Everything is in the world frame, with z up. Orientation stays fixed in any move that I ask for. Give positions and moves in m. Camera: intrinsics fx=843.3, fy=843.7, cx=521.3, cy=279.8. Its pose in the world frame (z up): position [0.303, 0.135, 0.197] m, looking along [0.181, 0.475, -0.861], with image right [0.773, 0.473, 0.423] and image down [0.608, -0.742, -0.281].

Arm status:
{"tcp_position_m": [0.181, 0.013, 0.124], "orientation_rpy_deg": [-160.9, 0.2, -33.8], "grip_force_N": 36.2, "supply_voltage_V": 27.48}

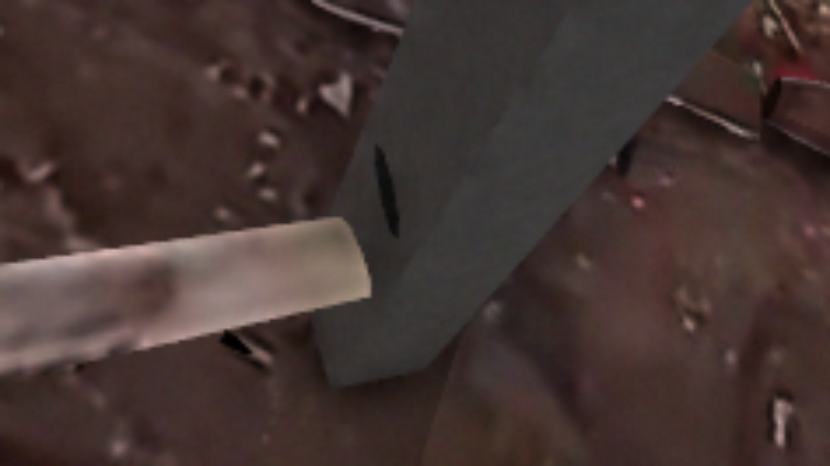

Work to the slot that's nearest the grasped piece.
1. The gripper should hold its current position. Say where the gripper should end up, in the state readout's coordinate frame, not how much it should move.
[0.181, 0.013, 0.124]
